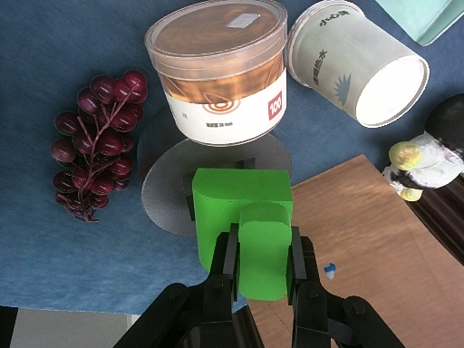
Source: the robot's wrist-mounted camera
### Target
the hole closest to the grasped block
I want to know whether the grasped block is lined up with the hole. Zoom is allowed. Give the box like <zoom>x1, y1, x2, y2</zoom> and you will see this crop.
<zoom>110, 20, 390, 300</zoom>
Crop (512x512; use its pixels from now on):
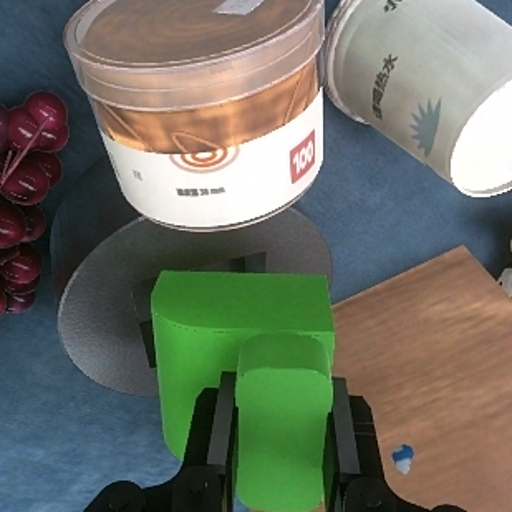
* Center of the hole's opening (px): (204, 313)
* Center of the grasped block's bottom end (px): (242, 341)
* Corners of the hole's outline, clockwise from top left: (128, 283), (266, 250), (264, 337), (150, 368)
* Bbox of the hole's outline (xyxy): [128, 250, 266, 368]
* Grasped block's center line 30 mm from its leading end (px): (237, 389)
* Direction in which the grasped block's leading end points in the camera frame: [0.10, -0.46, 0.88]
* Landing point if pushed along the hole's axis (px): (215, 273)
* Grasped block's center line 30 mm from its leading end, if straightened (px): (268, 404)
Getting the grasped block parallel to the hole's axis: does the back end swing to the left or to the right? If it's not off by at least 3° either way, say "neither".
Right
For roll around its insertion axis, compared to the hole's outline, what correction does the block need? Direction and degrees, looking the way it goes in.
Counterclockwise 3°
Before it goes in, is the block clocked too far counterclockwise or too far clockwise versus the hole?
clockwise
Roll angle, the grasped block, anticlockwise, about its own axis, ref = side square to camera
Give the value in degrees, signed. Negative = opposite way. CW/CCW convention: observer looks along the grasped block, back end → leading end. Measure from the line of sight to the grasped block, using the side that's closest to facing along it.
6
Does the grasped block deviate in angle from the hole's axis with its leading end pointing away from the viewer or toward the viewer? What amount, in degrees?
Away, 23°
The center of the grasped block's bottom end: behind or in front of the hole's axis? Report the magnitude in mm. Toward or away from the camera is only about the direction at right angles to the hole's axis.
In front, 23.0 mm
